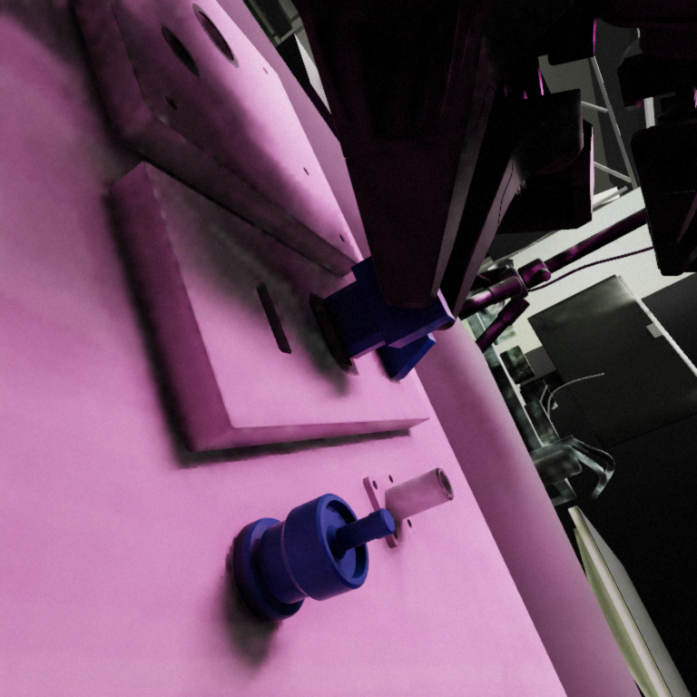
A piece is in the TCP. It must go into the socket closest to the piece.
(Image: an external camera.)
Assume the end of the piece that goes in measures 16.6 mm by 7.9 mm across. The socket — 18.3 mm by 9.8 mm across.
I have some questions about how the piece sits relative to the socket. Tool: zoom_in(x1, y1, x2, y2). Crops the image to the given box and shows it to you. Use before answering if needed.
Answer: zoom_in(290, 280, 410, 400)
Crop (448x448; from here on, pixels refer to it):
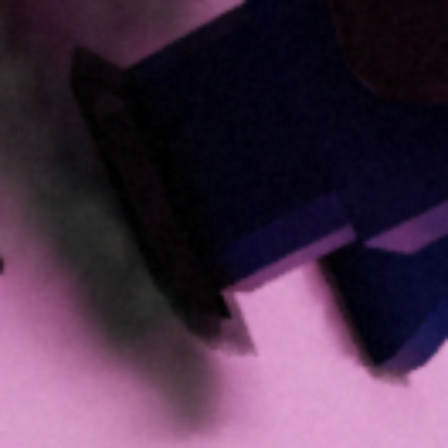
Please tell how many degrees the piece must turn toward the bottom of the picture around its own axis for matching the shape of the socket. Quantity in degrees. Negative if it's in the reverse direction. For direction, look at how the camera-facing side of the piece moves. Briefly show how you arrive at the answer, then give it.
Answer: Across its leading end, its midline runs from (132,74) to (229,292)
Matched to the socket, that would run from (136,76) to (224,291)
So it's rolled about 5° toward the bottom of the picture
Final answer: -5
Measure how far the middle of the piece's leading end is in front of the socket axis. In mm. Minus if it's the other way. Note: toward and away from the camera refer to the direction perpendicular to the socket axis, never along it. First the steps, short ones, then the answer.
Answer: Leading end at (179,182), socket at (156,196)
Gap along the axis ≈ 2.2 mm
Pushed straight in, it lands at (152,197)
Its miss has a component of 3.4 px toward the viewer
Scale that way ≈ 4.66 px/mm
Offset = 3.4 / 4.66 = 0.7 mm
Final answer: 0.7
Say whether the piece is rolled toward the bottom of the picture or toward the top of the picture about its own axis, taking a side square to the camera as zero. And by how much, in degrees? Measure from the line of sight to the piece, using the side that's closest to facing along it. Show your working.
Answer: Across its leading end, its midline runs from (132,74) to (229,292)
Square to the camera, that would run from (121,74) to (237,289)
So it's rolled about 14° toward the top of the picture
Final answer: up, 14°
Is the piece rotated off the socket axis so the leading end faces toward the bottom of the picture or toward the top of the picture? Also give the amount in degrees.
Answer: up, 1°
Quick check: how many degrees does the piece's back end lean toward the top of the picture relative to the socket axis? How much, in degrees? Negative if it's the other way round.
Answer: -1
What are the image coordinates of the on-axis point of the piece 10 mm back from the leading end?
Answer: (306,113)
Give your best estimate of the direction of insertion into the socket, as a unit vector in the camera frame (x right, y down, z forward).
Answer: [-0.84, 0.46, 0.31]
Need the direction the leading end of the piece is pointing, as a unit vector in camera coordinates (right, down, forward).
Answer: [-0.85, 0.44, 0.30]
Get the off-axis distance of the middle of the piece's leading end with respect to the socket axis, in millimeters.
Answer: 0.7 mm
